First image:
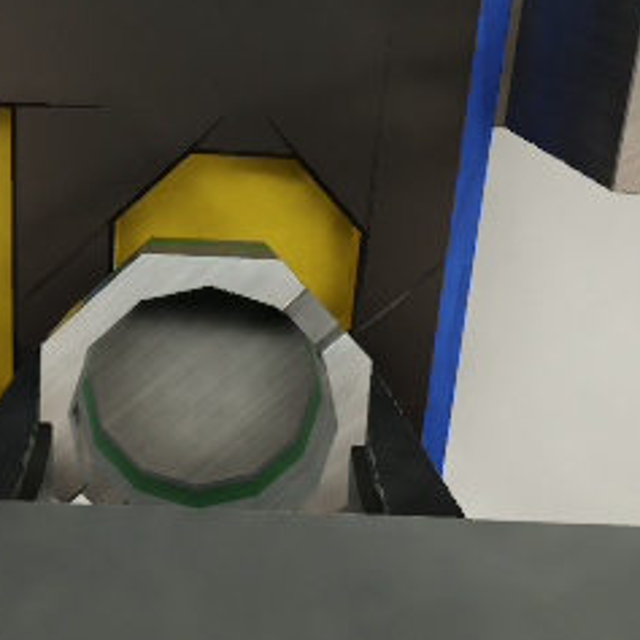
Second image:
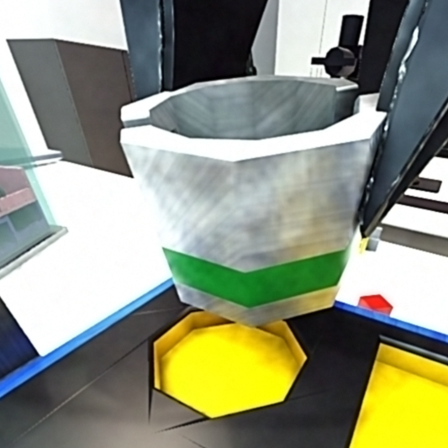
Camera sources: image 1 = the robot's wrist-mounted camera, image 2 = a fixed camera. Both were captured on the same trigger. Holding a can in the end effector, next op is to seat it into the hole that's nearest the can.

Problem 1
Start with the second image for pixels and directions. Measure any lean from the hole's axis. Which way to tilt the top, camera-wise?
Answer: Away from the camera.
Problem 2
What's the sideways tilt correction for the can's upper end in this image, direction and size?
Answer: Right, 5.7°
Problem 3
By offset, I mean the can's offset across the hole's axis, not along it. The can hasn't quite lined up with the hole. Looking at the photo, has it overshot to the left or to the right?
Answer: It has overshot to the right.
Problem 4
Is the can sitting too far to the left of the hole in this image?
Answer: No
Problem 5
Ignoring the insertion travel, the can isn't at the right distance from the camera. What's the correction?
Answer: Bring it closer to the camera.
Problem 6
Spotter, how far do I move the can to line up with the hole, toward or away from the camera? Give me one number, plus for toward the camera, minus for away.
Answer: +3.1 mm
